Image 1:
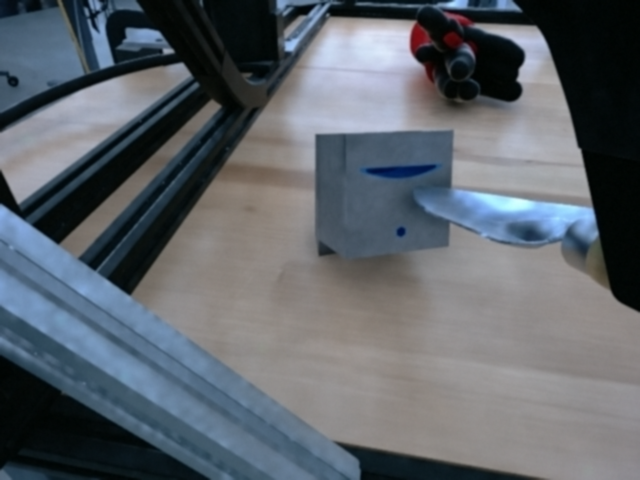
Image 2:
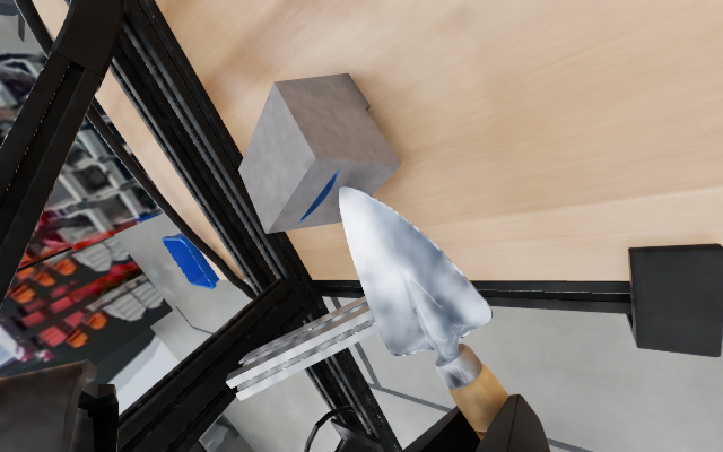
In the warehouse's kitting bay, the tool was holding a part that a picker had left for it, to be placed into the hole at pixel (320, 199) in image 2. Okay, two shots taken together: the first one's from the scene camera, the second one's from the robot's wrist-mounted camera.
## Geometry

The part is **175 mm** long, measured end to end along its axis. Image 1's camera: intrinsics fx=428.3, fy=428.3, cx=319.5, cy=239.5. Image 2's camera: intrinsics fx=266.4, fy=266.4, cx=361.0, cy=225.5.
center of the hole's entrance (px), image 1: [401, 172]
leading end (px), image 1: [418, 186]
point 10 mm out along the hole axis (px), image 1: [414, 174]
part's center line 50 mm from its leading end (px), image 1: [502, 222]
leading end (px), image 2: [340, 187]
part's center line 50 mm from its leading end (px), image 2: [409, 285]
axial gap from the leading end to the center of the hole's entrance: 0.2 mm
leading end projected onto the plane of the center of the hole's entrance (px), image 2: [340, 187]
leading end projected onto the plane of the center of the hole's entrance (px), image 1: [418, 186]
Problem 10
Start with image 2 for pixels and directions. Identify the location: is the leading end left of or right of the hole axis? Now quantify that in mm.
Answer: right, 10.0 mm
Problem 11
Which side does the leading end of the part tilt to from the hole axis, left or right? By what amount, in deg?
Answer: left, 6°
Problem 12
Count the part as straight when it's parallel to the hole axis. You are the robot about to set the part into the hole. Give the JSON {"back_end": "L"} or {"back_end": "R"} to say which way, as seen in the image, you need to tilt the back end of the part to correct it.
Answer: {"back_end": "L"}
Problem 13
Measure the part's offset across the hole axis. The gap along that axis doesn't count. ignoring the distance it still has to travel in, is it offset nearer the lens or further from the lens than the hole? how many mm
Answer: nearer the lens, 0.8 mm
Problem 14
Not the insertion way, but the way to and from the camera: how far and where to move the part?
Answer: 0.8 mm farther from the camera
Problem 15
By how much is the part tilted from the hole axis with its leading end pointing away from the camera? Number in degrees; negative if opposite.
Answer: -4
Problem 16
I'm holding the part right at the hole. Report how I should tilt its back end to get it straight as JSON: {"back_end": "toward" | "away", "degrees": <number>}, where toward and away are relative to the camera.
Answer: {"back_end": "toward", "degrees": 4}
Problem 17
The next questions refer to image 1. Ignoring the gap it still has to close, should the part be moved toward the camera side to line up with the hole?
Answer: Yes
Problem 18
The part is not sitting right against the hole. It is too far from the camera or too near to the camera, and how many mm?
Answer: Too far from the camera, by 9.0 mm.
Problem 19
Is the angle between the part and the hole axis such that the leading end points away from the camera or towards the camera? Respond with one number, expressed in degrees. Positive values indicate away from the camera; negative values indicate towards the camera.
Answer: -3
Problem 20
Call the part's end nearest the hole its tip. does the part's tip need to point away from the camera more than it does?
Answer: yes
